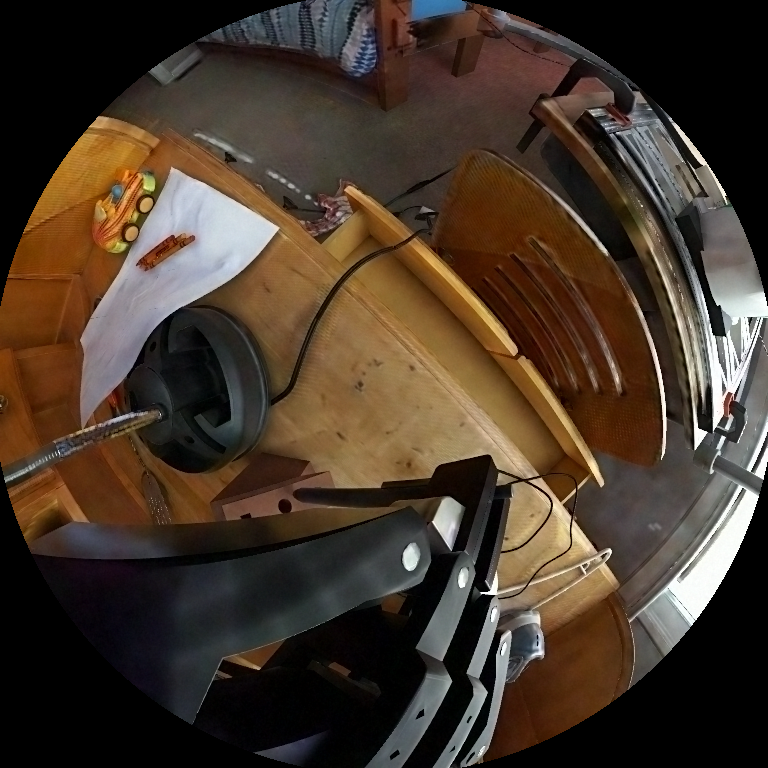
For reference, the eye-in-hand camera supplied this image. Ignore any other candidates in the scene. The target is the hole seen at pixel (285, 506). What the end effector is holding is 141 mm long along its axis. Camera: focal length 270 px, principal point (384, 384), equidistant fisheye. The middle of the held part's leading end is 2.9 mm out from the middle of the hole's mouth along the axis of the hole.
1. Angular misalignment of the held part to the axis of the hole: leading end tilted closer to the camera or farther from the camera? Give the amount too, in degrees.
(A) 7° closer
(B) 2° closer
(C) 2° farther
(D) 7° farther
B
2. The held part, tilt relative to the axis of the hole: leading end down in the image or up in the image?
Up
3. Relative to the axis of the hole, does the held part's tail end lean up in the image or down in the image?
Down
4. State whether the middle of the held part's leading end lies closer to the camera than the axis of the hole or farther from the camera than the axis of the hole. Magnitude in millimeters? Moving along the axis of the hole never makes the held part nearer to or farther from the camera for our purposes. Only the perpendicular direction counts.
Farther, 6.0 mm
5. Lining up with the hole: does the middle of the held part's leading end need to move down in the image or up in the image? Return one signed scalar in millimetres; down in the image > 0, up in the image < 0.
8.4
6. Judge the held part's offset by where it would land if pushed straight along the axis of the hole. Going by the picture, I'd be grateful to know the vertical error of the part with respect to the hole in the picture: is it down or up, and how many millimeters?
Up, 8.4 mm
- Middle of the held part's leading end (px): (294, 494)
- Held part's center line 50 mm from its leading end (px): (338, 497)
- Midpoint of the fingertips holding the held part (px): (475, 482)
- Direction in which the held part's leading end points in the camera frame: [-0.73, 0.28, 0.63]
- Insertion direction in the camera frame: [-0.70, 0.35, 0.62]
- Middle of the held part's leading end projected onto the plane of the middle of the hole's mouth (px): (292, 494)
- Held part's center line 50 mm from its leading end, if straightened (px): (335, 491)
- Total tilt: 4°
